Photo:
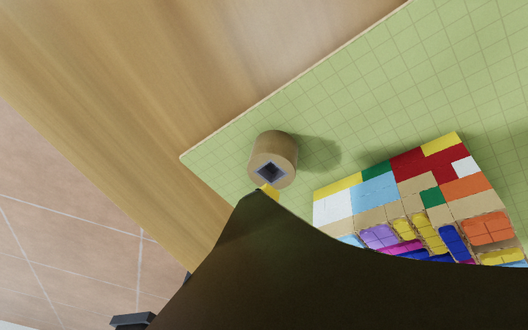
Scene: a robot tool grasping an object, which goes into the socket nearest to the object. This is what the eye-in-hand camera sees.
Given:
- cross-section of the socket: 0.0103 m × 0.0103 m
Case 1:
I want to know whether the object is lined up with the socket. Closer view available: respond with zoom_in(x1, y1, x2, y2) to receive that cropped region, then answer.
zoom_in(210, 120, 310, 220)
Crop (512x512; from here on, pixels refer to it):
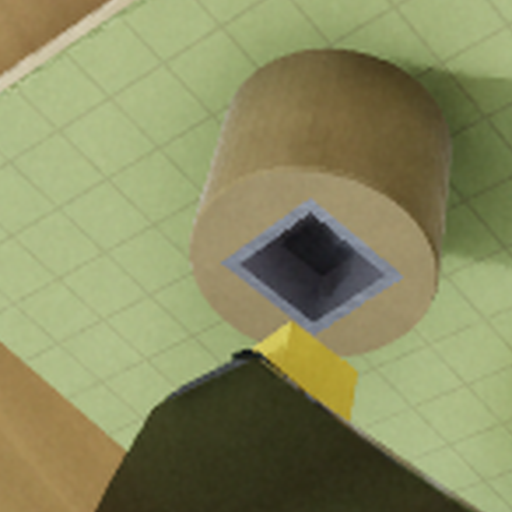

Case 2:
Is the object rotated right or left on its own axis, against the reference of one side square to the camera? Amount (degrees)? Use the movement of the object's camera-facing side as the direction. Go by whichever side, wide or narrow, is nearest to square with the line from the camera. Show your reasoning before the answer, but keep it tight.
Across its leading end, its midline runs from [261, 341] to [327, 390]
Square to the camera, that would run from [251, 357] to [338, 375]
So it's rolled about 34° right
Answer: 34° right

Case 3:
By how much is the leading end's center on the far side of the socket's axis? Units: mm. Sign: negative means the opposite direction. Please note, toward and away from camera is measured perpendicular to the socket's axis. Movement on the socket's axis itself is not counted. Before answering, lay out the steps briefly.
Leading end at [294, 366], socket at [312, 269]
Gap along the axis ≈ 17.5 mm
Pushed straight in, it lands at [320, 234]
Its miss has a component of 36.3 px to the near side
Scale that way ≈ 7.65 px/mm
Offset = 36.3 / 7.65 = 4.7 mm
Answer: -4.7

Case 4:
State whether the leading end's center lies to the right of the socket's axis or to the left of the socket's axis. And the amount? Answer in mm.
0.2 mm right

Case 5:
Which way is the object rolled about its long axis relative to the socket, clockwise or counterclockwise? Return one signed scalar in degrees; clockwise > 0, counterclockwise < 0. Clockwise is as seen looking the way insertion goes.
-1
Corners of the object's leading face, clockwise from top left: [232, 361], [291, 321], [358, 371], [298, 409]
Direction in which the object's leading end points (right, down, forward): [0.16, -0.65, 0.74]
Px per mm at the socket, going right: 10.2
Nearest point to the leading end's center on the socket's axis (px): [286, 402]
